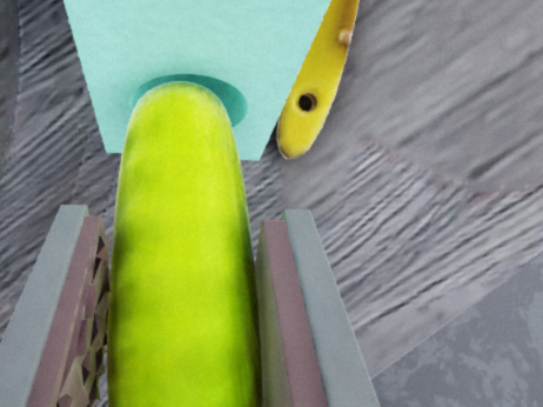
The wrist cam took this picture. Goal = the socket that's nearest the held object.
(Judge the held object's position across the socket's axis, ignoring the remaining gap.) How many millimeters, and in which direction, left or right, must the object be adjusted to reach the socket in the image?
2.0 mm, right
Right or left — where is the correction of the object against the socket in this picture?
Right
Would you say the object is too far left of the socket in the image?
Yes
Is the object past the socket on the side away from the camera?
No
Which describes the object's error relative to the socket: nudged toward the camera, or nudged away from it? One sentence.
It's nudged toward the camera.
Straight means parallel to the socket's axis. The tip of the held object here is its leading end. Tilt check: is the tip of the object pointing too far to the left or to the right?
left
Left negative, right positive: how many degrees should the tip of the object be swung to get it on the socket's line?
4.1°
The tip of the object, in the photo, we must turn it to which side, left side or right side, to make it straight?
right
